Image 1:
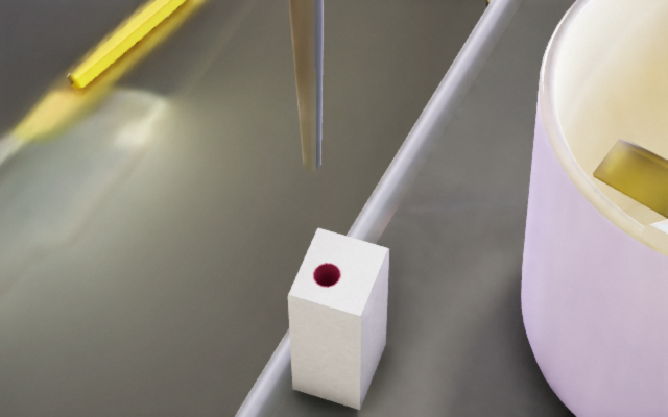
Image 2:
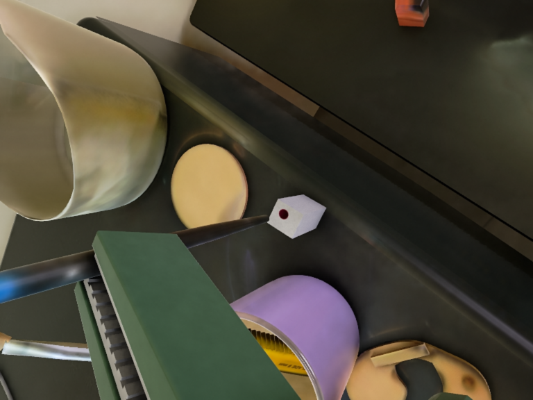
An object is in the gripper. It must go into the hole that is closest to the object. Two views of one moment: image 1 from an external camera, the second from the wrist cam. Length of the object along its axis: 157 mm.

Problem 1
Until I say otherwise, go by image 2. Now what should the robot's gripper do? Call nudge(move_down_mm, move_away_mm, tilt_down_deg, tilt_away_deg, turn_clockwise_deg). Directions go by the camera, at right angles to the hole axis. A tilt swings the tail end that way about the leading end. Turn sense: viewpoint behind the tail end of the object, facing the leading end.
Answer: nudge(0.3, 6.4, 0, 0, 0)

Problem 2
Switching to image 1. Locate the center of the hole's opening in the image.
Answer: (327, 275)

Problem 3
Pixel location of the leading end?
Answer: (312, 166)

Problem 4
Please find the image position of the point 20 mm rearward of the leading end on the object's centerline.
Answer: (309, 106)

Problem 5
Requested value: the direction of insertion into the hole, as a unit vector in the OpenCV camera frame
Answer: [0.01, 0.58, 0.81]

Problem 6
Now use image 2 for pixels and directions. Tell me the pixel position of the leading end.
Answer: (266, 218)

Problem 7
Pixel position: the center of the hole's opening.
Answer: (283, 214)

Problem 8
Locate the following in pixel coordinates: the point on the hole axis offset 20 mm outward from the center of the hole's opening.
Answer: (268, 218)

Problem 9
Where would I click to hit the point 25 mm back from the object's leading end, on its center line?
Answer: (241, 224)

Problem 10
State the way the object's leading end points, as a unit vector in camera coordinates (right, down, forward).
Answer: [0.47, -0.07, 0.88]

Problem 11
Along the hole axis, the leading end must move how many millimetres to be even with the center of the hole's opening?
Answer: 34 mm

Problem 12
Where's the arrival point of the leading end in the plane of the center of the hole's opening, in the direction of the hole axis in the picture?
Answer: (292, 211)

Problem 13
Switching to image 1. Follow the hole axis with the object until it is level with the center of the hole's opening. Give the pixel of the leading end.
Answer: (314, 254)
